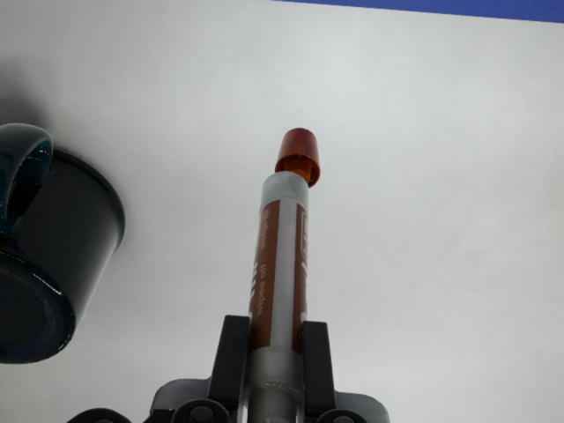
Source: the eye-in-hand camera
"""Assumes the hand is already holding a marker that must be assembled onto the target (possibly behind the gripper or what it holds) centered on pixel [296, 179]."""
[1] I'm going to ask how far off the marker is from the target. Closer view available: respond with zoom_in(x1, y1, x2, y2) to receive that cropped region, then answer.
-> zoom_in(200, 120, 360, 280)
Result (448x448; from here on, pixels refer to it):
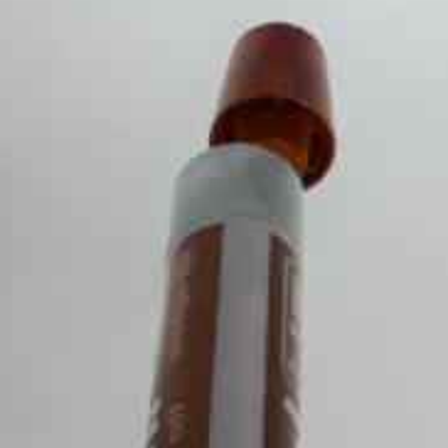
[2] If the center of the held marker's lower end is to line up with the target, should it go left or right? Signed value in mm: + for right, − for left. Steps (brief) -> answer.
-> Leading end at (238, 196), target at (270, 167)
Gap along the axis ≈ 12.3 mm
Pushed straight on, it lands at (242, 145)
Its miss has a component of 29.5 px left
Scale that way ≈ 7.18 px/mm
Offset = 29.5 / 7.18 = 4.1 mm
=> 4.1
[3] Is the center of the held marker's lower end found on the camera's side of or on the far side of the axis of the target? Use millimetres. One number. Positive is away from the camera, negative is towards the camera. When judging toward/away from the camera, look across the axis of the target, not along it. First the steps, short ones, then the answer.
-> Leading end at (238, 196), target at (270, 167)
Gap along the axis ≈ 12.3 mm
Pushed straight on, it lands at (242, 145)
Its miss has a component of 19.9 px towards the camera
Scale that way ≈ 5.97 px/mm
Offset = 19.9 / 5.97 = 3.3 mm
=> -3.3
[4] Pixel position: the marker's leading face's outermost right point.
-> (304, 201)
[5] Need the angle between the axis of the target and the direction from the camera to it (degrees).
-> 34
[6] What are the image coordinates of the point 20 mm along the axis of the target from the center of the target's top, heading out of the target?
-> (265, 253)
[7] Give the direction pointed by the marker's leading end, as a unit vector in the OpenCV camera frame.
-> [0.04, -0.61, 0.79]
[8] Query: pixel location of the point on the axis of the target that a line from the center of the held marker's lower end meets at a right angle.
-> (267, 219)
